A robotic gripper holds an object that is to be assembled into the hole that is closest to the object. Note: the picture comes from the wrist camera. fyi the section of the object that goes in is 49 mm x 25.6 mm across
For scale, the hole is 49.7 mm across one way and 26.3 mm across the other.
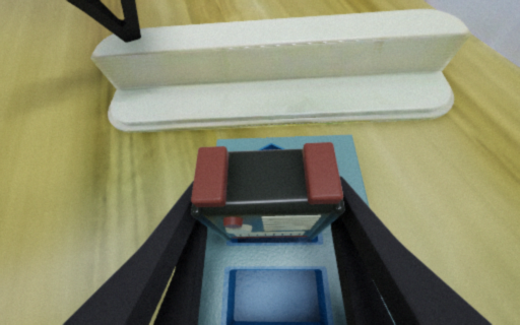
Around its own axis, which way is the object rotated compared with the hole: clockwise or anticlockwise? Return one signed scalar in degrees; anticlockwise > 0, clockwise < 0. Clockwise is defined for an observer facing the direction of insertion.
1
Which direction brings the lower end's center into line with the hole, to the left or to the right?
Right
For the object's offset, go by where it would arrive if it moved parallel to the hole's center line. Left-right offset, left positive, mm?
3 mm
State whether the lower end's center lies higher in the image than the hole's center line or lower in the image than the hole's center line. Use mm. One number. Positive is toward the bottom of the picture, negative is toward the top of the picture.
0
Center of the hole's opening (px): (273, 219)
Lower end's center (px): (269, 217)
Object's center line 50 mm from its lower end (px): (266, 186)
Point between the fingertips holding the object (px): (267, 185)
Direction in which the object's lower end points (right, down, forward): [0.06, 0.46, 0.89]
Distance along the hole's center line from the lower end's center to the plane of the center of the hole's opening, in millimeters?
Can't tell exactly when looking along the axis: about 0 to 14 mm. A look from the side would help.
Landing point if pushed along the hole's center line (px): (269, 219)
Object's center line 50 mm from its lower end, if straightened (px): (265, 184)
